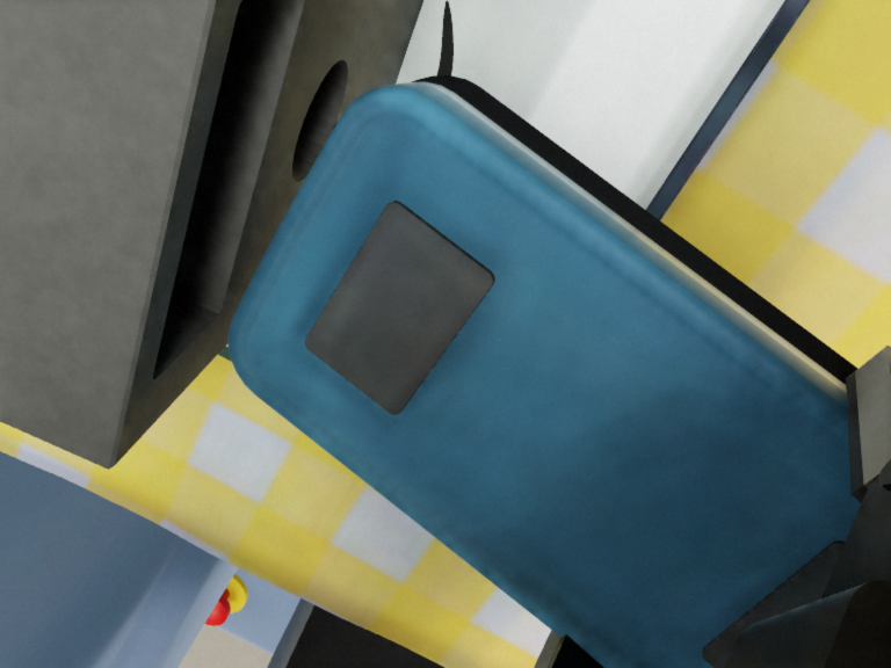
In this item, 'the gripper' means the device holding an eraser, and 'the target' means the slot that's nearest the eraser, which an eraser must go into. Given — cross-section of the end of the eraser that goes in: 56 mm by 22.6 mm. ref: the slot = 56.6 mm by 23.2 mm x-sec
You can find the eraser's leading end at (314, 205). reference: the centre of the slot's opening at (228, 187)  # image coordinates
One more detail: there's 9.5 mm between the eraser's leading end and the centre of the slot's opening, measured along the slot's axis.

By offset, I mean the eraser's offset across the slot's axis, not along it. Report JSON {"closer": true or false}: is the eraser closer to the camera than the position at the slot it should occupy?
{"closer": false}
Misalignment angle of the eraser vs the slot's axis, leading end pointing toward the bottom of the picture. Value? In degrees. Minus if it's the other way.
-14
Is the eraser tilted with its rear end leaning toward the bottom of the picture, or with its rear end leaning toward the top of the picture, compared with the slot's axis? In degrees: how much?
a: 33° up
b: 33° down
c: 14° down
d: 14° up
c
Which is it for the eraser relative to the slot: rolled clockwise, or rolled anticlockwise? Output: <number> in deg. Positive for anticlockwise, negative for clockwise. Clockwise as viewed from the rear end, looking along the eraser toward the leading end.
-1
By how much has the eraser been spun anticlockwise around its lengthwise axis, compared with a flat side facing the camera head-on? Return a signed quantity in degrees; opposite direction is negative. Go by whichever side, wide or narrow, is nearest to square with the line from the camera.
28
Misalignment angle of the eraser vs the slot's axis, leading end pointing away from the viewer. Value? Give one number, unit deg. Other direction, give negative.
4
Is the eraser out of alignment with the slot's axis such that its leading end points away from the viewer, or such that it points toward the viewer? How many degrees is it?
4° away
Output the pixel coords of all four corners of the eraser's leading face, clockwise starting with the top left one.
(348, 88), (413, 74), (288, 291), (216, 335)
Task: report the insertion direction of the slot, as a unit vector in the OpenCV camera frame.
[-0.92, -0.40, 0.01]
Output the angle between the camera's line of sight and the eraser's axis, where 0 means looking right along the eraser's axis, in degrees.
74
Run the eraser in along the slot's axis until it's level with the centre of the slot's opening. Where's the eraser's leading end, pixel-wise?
(257, 180)
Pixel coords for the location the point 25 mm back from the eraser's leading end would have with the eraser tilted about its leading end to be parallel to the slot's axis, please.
(462, 270)
